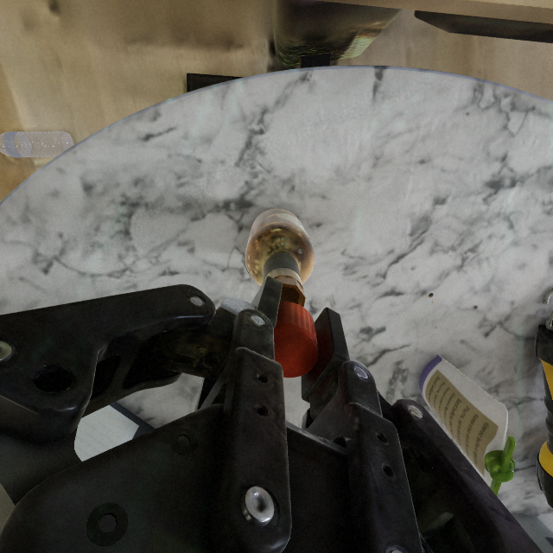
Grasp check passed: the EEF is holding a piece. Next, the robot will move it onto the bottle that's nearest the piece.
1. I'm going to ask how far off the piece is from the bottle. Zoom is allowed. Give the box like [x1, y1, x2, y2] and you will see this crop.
[230, 250, 370, 390]
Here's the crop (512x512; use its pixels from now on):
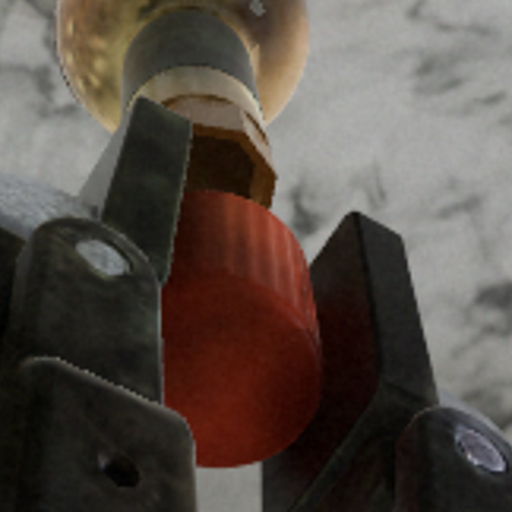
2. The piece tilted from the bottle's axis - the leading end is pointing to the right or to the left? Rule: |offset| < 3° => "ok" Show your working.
Leading end at [210, 280]
20 mm back along its center line: [204, 385]
If it were straight, that would be at [219, 366]
The difference has a component of 17.3 px to the left
At about 10.12 px/mm, that's 17.3 / 10.12 = 1.7 mm
Its tail end leans asin(1.7 / 20) = 5° that way, so its leading end points to the right
Answer: right
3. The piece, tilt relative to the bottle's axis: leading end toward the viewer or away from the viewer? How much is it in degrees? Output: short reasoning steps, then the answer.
If it were straight, the piece would be seen about 25° from end-on
It's seen about 31° from end-on
Its tail end leans 31 - 25 = 6° away from the viewer, so its leading end points toward the viewer
Answer: 6° toward
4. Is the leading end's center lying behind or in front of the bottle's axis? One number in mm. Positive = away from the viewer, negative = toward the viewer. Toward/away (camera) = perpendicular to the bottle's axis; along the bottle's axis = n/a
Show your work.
Leading end at [210, 280], bottle at [203, 191]
Gap along the axis ≈ 19.2 mm
Pushed straight on, it lands at [203, 217]
Its miss has a component of 25.9 px away from the viewer
Scale that way ≈ 7.35 px/mm
Offset = 25.9 / 7.35 = 3.5 mm
Answer: 3.5
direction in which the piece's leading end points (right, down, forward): [0.06, -0.39, 0.92]
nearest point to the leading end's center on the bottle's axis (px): [210, 251]
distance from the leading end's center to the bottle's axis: 3.5 mm
